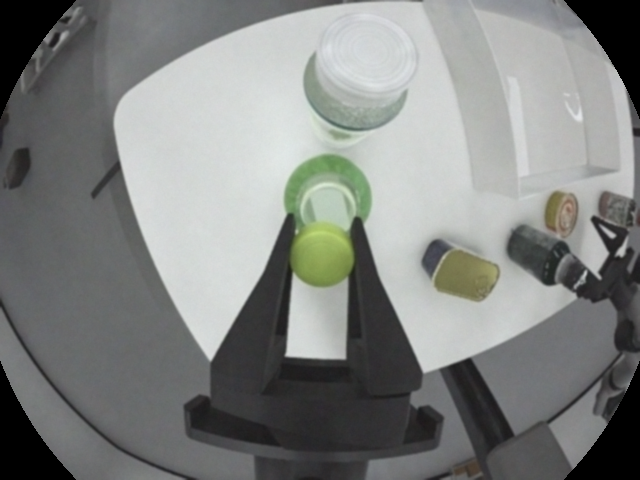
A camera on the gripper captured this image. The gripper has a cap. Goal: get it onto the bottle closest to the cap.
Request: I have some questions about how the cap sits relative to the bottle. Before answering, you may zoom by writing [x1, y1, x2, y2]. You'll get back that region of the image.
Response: [240, 170, 430, 360]
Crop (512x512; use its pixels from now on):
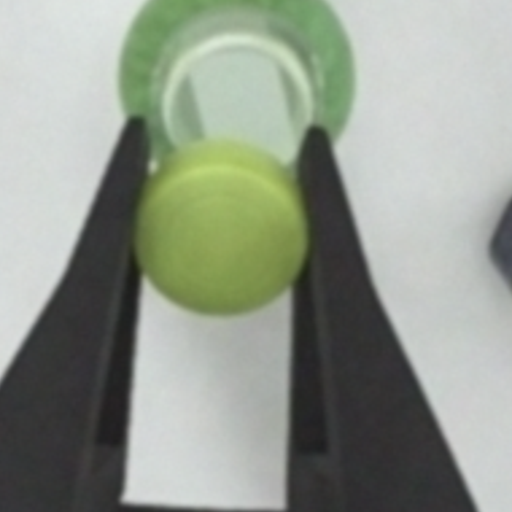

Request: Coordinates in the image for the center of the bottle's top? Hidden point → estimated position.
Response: (237, 120)

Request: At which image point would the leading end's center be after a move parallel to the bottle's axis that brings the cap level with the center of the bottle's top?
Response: (221, 203)

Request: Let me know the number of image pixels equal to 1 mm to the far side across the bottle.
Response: 5.2

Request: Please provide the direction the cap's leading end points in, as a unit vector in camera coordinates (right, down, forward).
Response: [0.03, -0.34, 0.94]

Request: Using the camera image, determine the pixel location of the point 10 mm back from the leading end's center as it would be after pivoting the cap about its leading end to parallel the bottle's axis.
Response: (221, 239)

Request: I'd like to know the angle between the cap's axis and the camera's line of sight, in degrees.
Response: 23

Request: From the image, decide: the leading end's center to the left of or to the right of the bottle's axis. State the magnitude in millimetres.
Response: 3.4 mm left

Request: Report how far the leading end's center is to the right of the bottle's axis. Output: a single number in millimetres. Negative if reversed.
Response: -3.4

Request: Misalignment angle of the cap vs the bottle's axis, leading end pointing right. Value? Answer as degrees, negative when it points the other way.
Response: 1

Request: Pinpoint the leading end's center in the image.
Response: (221, 217)

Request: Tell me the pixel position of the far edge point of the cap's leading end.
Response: (223, 290)

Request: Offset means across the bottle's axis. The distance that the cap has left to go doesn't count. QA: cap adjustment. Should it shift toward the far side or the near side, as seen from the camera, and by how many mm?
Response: Near side, 16.3 mm

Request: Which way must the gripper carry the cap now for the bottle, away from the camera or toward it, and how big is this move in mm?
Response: Toward the camera, 16.3 mm.

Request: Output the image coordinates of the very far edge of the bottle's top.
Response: (239, 186)

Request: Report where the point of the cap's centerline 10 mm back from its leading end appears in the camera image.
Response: (220, 240)

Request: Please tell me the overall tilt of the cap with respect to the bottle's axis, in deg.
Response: 1
